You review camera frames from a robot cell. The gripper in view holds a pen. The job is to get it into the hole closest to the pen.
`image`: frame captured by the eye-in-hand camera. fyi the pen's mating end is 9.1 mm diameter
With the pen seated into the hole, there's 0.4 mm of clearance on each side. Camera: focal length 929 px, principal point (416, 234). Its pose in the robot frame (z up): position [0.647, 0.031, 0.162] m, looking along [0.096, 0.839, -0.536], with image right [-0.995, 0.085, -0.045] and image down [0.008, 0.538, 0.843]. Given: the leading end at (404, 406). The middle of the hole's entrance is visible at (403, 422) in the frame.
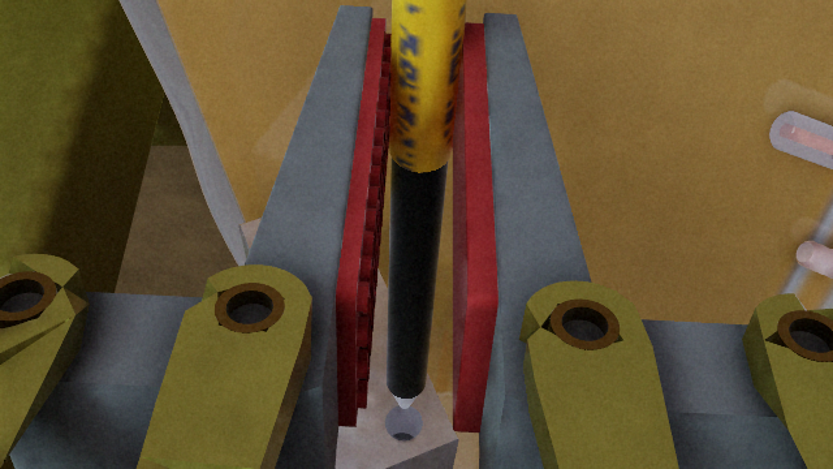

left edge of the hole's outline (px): (384, 421)
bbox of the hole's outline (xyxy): [385, 405, 422, 440]
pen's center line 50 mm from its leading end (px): (411, 297)
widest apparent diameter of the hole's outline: 38 px
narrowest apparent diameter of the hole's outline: 36 px
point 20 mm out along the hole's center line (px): (405, 393)
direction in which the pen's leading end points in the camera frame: [-0.04, 0.58, 0.81]

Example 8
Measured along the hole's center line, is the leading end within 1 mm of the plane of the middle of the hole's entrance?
no
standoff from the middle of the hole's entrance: 20.6 mm
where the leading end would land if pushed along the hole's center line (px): (402, 436)

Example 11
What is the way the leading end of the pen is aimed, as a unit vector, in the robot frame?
[0.12, 0.99, 0.06]

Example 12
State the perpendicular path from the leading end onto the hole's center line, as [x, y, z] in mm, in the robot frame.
[-0.1, 0.0, -3.7]

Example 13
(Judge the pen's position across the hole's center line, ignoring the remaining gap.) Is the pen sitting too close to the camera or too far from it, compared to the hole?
Too close

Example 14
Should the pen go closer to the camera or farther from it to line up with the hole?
Farther

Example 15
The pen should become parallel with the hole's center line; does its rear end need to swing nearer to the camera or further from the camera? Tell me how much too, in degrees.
nearer, 3°

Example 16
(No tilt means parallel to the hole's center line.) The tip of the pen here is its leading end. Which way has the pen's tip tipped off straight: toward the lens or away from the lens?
Toward the lens, by 3°.

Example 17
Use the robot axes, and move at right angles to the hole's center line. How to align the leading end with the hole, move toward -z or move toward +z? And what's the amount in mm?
-z, 3.7 mm

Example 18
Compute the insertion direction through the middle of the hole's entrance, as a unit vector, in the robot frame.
[0.12, 0.99, 0.00]
